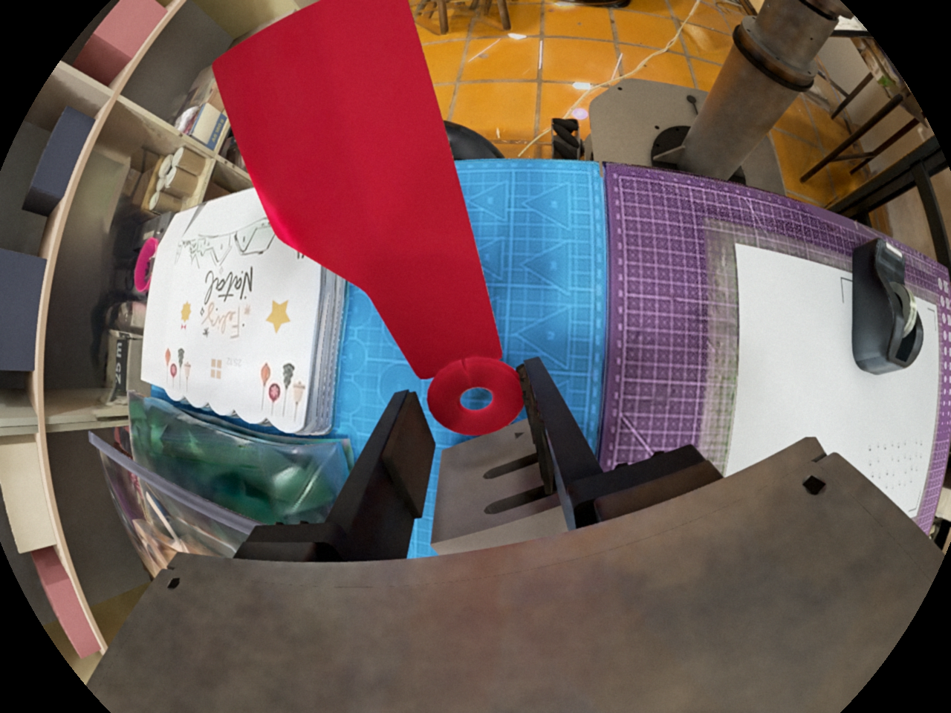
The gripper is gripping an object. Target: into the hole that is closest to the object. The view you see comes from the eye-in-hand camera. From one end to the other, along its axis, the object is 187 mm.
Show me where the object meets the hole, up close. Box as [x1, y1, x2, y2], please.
[220, 90, 750, 620]
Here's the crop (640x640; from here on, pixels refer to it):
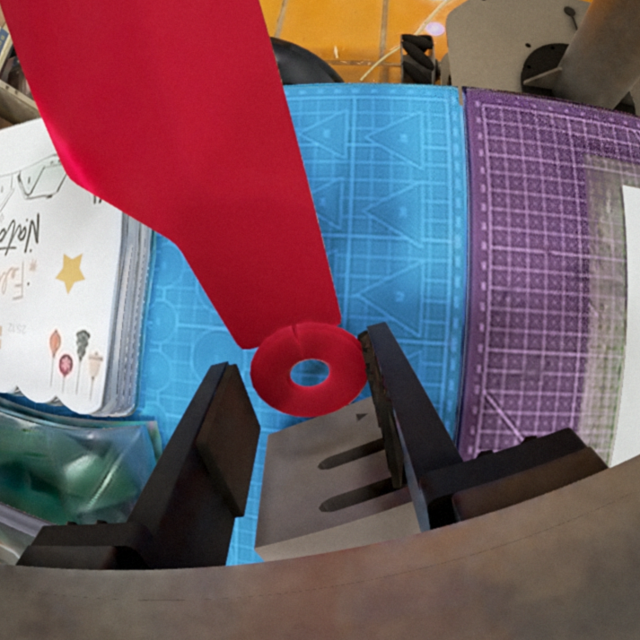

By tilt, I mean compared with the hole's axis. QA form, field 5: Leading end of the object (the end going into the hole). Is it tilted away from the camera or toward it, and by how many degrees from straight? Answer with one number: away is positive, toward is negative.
5°

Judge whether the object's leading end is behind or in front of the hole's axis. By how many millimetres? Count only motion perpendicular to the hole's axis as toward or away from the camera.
in front, 2.8 mm

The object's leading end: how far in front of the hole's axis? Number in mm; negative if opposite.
+2.8

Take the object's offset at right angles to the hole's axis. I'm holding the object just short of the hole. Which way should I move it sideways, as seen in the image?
Right.
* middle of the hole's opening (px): (366, 449)
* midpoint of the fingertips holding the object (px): (307, 382)
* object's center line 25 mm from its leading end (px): (302, 357)
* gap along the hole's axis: 24.3 mm
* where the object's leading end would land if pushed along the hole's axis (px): (357, 459)
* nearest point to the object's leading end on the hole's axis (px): (342, 402)
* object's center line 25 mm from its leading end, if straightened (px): (302, 354)
